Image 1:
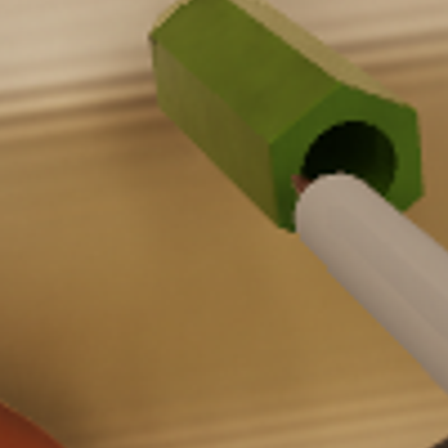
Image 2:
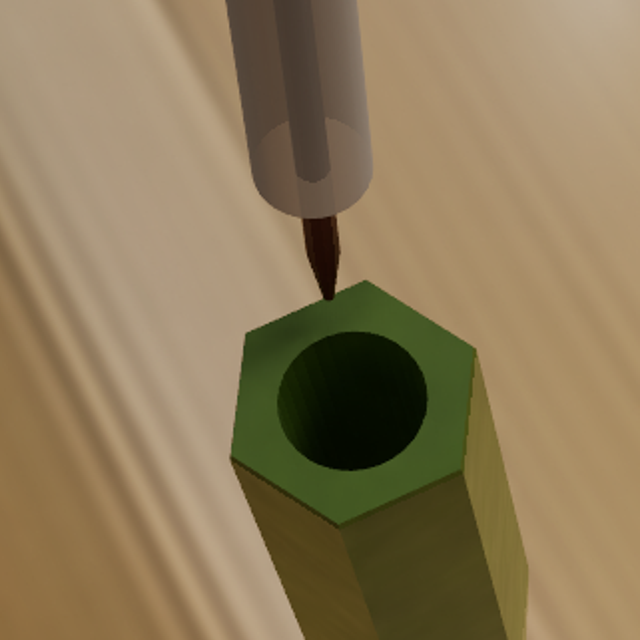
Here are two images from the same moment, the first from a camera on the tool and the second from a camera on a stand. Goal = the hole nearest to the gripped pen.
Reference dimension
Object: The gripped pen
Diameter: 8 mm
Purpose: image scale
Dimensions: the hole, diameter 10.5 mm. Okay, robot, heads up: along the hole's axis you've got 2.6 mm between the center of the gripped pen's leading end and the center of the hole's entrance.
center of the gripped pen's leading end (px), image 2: (328, 296)
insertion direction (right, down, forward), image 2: [0.01, 0.28, 0.96]

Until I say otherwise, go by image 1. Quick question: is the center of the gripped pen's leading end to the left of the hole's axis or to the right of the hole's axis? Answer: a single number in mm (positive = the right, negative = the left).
-6.9

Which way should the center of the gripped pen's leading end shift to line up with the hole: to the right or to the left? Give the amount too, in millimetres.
6.9 mm right

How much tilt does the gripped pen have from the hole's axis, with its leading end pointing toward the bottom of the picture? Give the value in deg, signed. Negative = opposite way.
+6
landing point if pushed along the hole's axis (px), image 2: (333, 312)
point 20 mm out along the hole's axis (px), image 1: (426, 235)

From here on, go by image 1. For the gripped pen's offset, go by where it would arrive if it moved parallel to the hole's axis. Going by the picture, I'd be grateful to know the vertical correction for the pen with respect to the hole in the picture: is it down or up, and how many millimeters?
Down, 1.0 mm

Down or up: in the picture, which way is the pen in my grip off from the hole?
up
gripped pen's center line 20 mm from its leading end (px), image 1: (348, 226)
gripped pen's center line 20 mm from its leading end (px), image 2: (308, 133)
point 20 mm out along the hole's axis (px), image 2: (313, 279)
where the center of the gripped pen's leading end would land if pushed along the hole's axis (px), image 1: (286, 169)
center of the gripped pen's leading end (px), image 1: (294, 177)
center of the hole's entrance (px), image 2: (352, 400)
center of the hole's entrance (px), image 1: (349, 169)
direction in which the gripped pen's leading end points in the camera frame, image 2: [-0.05, 0.40, 0.91]

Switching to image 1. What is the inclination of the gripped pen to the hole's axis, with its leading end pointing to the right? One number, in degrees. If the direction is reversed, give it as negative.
+5

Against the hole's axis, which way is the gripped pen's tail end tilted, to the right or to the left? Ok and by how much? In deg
5° left

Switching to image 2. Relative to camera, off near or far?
Far

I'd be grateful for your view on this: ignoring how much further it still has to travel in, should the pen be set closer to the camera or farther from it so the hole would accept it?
closer
